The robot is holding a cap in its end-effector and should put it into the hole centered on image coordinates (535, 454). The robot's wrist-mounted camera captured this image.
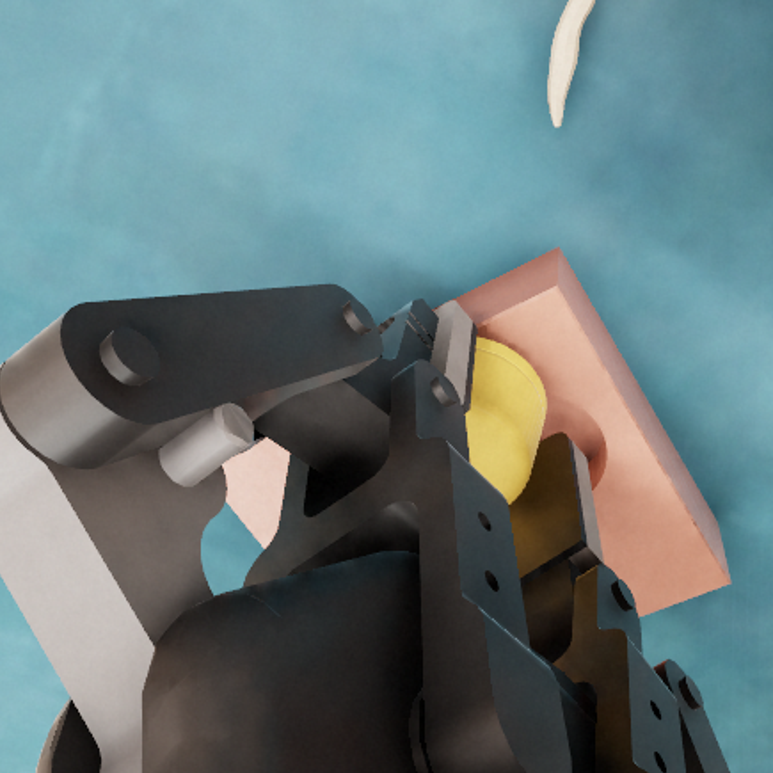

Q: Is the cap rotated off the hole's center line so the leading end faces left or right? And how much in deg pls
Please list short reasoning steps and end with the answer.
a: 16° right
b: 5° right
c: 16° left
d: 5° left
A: Leading end at (473, 399)
10 mm back along its center line: (463, 428)
If it were straight, that would be at (468, 425)
The difference has a component of 4.7 px left
At about 5.04 px/mm, that's 4.7 / 5.04 = 0.9 mm
Its tail end leans asin(0.9 / 10) = 5° that way, so its leading end points right
So: b
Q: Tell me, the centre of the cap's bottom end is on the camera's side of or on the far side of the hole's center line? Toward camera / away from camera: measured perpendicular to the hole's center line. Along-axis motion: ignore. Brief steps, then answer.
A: Leading end at (473, 399), hole at (535, 454)
Gap along the axis ≈ 7.1 mm
Pushed straight in, it lands at (477, 382)
Its miss has a component of 63.6 px towards the camera
Scale that way ≈ 3.9 px/mm
Offset = 63.6 / 3.9 = 16.3 mm
So: camera's side
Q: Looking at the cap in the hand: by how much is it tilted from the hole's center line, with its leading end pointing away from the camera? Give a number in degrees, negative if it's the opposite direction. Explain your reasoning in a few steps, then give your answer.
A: If it were straight, the cap would be seen about 31° from end-on
It's seen about 37° from end-on
Its tail end leans 37 - 31 = 6° away from the camera, so its leading end points towards the camera
So: -6
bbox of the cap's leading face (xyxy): [403, 336, 546, 457]
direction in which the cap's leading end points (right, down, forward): [0.17, -0.46, 0.87]
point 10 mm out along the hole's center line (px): (533, 481)
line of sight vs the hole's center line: 34°
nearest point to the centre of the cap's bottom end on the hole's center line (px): (534, 473)
